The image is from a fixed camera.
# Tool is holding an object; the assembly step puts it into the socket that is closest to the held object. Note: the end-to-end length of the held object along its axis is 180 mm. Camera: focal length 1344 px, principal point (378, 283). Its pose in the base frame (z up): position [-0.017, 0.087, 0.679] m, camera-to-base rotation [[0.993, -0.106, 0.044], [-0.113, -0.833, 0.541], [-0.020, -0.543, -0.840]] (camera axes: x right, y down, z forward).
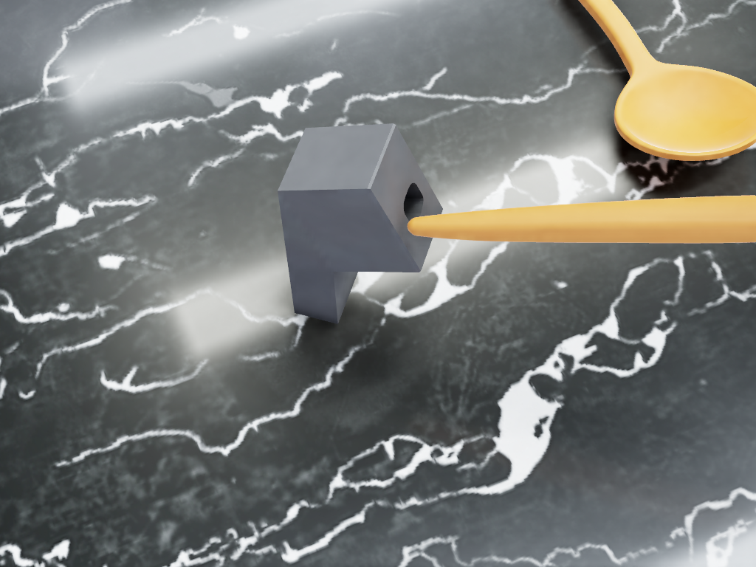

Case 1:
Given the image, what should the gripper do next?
Swing the object's back end 9.1° to the near side, pivoting on its leading end. Shift the object 5 mm toward the top of the picture and 7 mm to the far side. Then guide it straight in.

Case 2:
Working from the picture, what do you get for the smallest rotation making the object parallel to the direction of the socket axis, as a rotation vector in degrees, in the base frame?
[0, -7, -6]

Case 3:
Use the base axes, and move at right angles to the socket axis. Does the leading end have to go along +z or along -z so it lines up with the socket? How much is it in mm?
2 mm -z

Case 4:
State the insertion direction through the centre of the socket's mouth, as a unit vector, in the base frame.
[-0.84, 0.38, -0.39]

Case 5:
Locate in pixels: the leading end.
(407, 226)

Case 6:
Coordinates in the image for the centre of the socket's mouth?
(413, 204)

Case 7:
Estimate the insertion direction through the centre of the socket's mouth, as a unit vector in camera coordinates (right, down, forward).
[-0.87, -0.01, 0.49]

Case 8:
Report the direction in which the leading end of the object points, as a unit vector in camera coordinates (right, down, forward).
[-0.94, 0.01, 0.35]

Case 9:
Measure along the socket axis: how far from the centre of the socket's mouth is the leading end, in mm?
2 mm

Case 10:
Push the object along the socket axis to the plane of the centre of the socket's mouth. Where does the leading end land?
(399, 226)

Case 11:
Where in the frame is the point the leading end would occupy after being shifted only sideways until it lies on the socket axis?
(421, 204)

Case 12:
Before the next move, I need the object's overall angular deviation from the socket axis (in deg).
9.1
